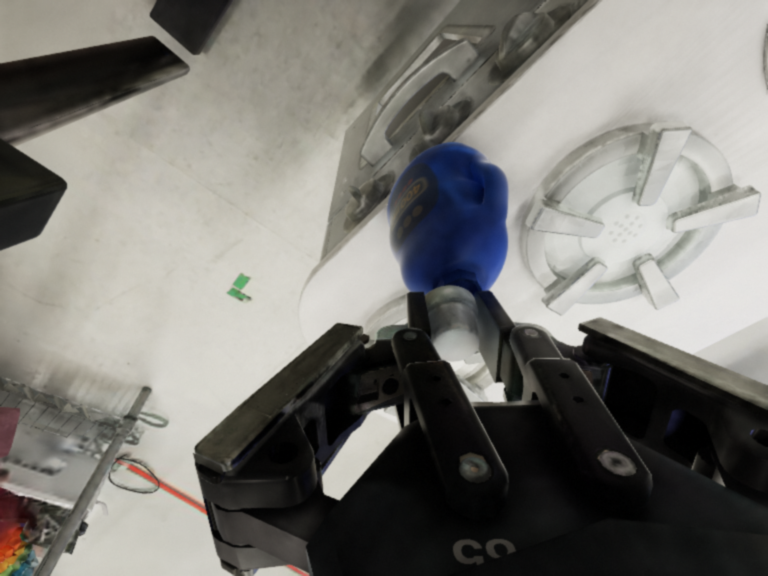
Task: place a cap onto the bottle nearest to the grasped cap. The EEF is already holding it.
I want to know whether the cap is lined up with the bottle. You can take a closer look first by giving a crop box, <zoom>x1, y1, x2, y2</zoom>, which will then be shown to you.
<zoom>390, 250, 520, 380</zoom>
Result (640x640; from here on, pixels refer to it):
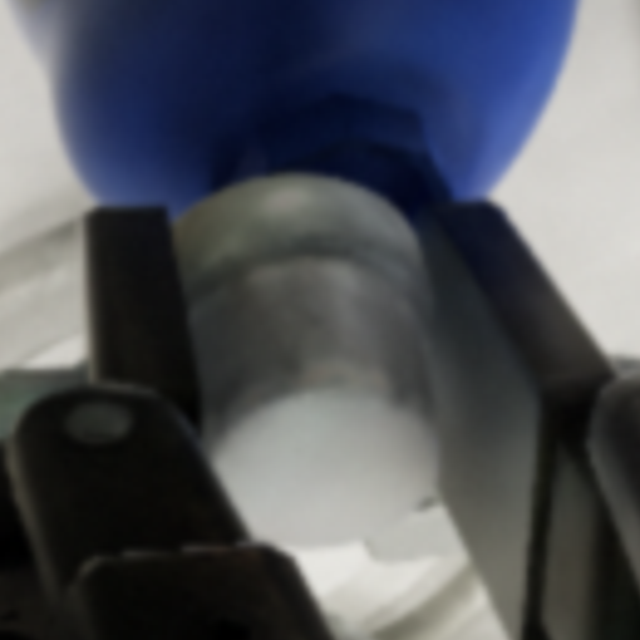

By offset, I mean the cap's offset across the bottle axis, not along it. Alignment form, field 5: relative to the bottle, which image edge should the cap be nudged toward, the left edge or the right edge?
Right edge

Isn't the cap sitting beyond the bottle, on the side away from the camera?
Yes

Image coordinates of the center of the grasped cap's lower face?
(280, 281)

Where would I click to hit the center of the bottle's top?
(349, 228)

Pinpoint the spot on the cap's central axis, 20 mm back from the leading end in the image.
(317, 441)

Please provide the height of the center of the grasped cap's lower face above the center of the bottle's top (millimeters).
2 mm

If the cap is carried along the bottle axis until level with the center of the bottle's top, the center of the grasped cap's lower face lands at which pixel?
(276, 263)

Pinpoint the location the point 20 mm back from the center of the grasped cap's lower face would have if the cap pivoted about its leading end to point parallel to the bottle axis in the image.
(316, 442)
